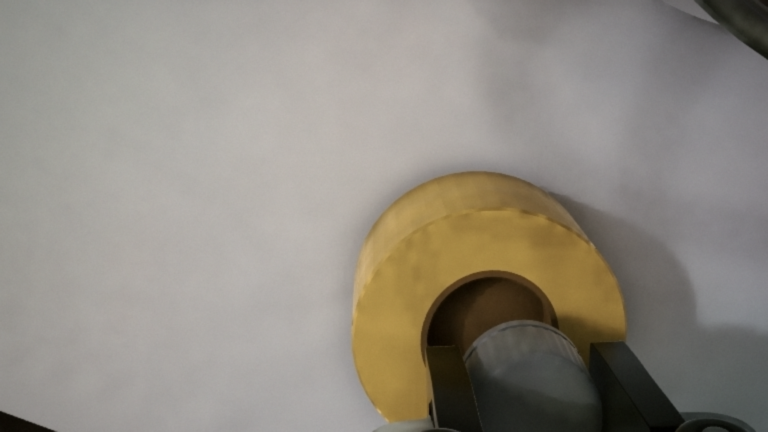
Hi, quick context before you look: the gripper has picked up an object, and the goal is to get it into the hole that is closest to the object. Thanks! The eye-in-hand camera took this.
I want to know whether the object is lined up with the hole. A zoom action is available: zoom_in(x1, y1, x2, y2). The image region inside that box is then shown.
zoom_in(340, 122, 650, 432)
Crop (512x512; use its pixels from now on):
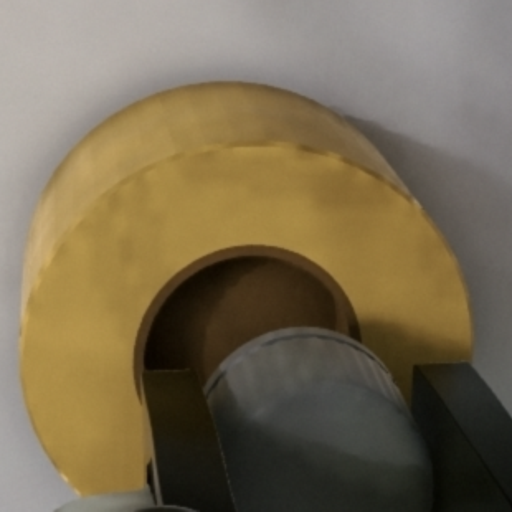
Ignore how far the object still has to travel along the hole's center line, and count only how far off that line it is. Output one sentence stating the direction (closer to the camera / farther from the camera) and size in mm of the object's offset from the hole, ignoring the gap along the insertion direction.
The object is 4 mm farther from the camera.
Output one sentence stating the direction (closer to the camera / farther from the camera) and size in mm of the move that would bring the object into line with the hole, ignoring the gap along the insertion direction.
Move it 4 mm closer to the camera.
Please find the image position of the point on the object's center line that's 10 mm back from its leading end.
(311, 473)
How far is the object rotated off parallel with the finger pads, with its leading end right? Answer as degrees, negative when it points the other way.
0.9
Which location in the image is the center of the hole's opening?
(247, 360)
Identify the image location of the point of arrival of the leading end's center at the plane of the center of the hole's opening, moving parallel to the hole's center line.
(278, 381)
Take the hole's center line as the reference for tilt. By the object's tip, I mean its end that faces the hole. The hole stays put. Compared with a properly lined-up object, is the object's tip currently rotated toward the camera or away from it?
The tip is rotated 3.7° away from the camera.
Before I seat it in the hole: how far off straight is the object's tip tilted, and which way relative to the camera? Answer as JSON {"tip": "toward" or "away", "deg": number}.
{"tip": "away", "deg": 3.7}
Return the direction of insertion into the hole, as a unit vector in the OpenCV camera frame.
[-0.02, -0.30, 0.95]
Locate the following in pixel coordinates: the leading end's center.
(297, 436)
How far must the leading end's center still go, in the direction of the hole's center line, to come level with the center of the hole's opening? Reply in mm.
15 mm
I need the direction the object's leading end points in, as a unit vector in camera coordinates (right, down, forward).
[0.00, -0.24, 0.97]
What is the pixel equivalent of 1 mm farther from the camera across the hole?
6.6
